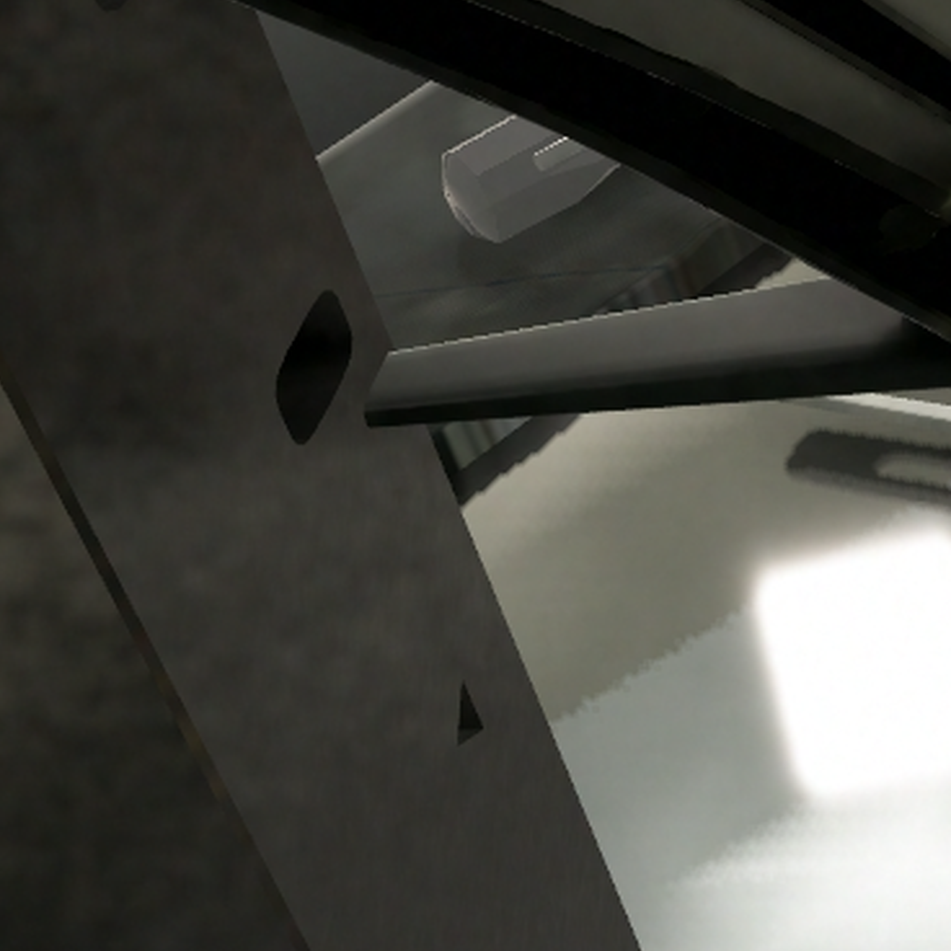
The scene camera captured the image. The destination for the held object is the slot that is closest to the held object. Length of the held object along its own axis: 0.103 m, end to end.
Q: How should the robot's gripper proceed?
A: Move the held object 2.1 mm up in the image and 3.7 mm farther from the camera. Then slide it straight in.
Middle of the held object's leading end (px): (380, 389)
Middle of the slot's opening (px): (315, 366)
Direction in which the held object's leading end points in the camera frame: [-0.86, 0.09, 0.51]
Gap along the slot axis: 6.4 mm
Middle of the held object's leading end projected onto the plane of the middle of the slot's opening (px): (294, 400)
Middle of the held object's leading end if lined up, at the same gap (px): (399, 355)
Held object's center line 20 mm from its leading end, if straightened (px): (675, 354)
